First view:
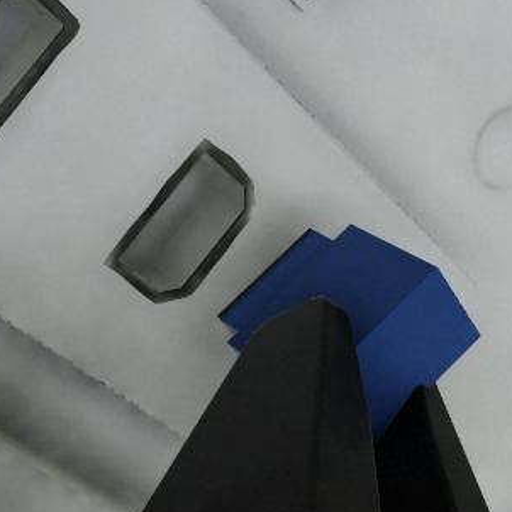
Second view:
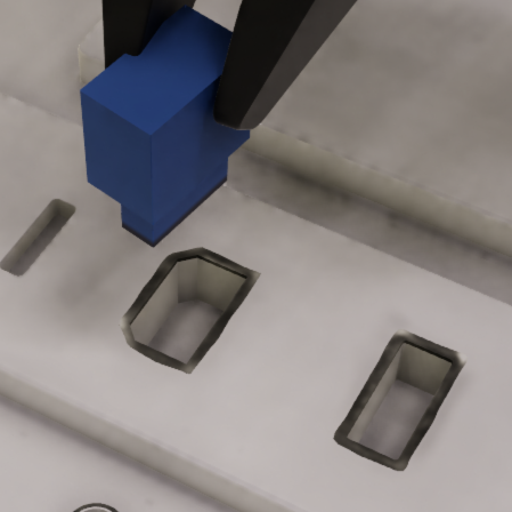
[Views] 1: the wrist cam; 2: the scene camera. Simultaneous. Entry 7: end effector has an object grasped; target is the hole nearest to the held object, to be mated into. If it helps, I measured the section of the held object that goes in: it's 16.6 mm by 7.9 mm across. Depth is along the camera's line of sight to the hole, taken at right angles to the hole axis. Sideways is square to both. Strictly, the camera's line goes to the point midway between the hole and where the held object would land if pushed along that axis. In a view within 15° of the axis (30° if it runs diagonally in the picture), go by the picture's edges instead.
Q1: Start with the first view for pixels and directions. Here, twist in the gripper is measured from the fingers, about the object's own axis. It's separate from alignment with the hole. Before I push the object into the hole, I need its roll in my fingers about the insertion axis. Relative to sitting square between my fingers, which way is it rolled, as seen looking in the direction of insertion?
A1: Clockwise
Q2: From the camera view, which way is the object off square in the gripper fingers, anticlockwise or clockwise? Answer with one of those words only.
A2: clockwise
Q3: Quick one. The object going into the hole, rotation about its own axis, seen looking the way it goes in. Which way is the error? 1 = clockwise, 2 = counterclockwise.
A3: 1
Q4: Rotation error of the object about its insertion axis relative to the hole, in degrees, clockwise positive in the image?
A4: +10
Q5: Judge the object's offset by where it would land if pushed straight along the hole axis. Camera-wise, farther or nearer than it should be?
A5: Farther
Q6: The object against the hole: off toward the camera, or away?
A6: away
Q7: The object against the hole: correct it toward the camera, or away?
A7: toward the camera
